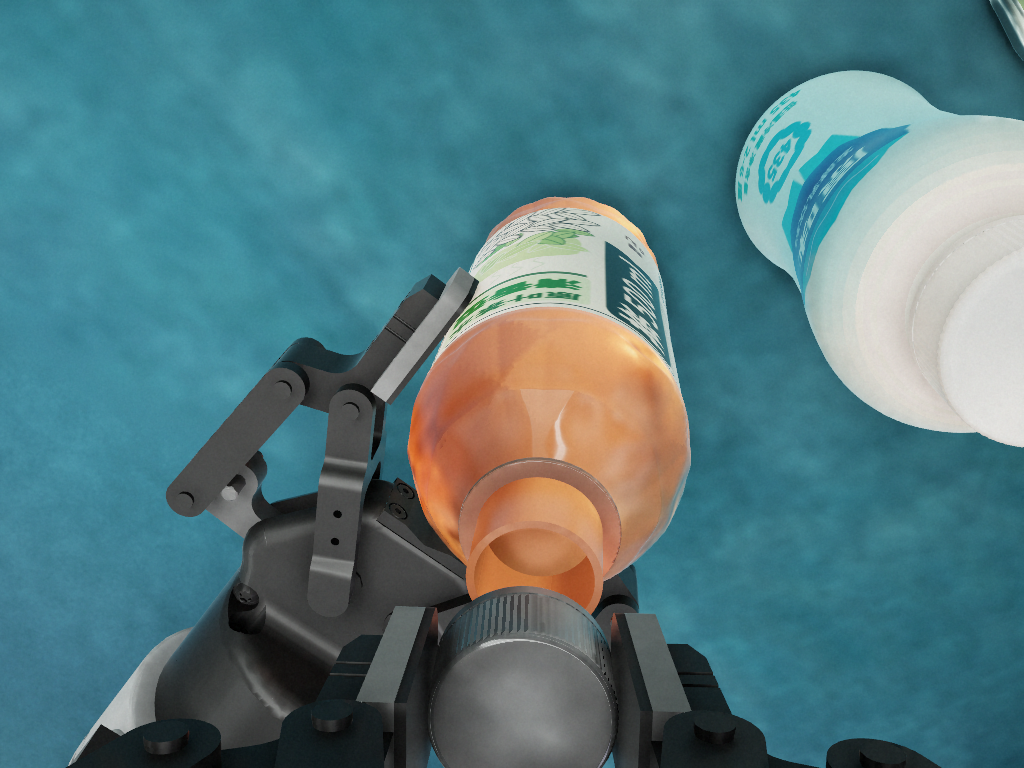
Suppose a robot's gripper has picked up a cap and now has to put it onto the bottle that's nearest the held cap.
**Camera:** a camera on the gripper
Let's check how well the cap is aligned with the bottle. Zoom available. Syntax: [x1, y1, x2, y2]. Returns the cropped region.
[330, 430, 660, 760]
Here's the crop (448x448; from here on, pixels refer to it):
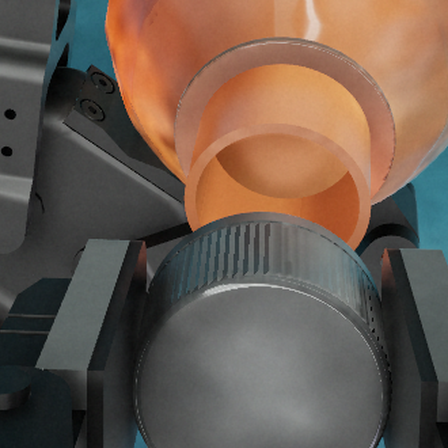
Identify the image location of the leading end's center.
(262, 322)
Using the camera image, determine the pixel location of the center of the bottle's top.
(277, 204)
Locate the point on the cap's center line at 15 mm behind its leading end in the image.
(261, 387)
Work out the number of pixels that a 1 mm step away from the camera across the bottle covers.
6.3
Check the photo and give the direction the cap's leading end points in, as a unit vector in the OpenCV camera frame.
[0.02, -0.21, 0.98]
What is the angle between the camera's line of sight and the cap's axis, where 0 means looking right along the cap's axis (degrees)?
28°
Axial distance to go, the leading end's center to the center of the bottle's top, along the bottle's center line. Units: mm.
16 mm
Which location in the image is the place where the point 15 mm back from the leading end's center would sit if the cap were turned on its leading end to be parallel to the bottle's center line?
(253, 407)
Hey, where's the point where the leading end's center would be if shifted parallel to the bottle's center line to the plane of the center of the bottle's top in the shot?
(270, 247)
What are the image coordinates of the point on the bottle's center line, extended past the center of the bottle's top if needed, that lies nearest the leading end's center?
(269, 277)
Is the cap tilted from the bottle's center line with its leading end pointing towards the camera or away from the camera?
Away
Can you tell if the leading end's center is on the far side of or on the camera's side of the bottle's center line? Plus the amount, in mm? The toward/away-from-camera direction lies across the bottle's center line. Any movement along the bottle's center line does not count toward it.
Far side, 7 mm
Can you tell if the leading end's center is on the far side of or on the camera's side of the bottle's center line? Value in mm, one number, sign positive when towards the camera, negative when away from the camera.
-7
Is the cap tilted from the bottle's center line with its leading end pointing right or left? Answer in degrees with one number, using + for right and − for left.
-2
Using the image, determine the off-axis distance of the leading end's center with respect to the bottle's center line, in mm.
7 mm
